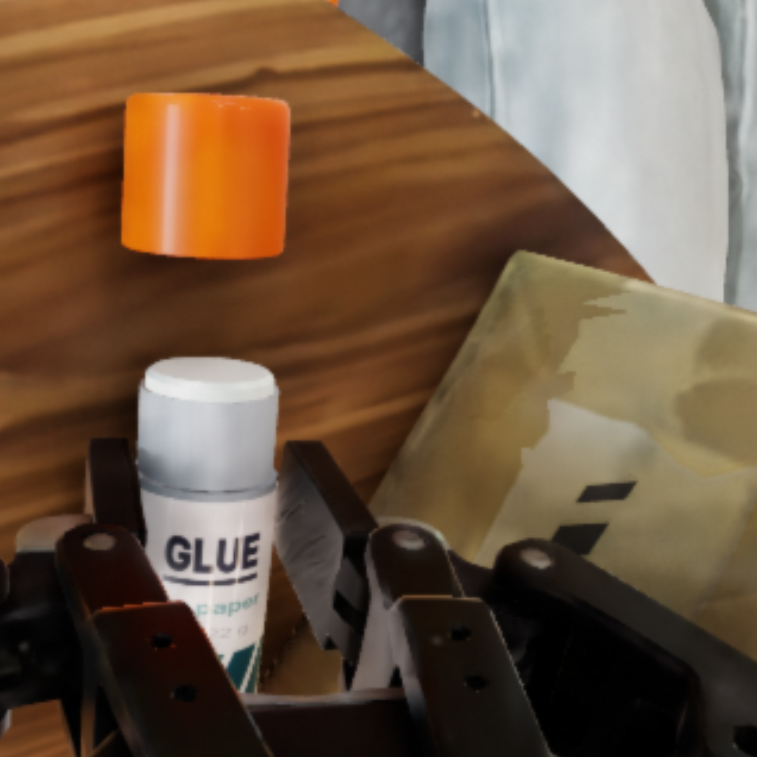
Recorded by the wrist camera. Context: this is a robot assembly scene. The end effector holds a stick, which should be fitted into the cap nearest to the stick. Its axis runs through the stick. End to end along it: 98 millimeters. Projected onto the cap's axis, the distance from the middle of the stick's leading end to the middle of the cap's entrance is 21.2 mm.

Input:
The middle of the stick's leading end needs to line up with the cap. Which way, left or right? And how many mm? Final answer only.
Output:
Left, 2.4 mm

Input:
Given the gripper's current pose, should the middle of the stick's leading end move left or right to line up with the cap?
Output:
Left

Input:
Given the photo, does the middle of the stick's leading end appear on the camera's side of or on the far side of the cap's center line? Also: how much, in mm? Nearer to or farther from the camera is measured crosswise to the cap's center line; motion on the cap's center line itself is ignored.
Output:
Unclear from this view: somewhere between 9.0 mm to the camera's side and 5.0 mm to the far side. A closer look or another angle would help.

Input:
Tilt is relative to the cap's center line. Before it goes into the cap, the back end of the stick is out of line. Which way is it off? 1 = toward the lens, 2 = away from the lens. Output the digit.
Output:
1
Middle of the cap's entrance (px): (202, 246)
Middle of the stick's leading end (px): (210, 368)
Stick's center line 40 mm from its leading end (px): (198, 578)
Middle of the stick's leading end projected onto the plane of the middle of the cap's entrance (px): (216, 246)
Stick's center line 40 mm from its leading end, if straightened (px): (196, 574)
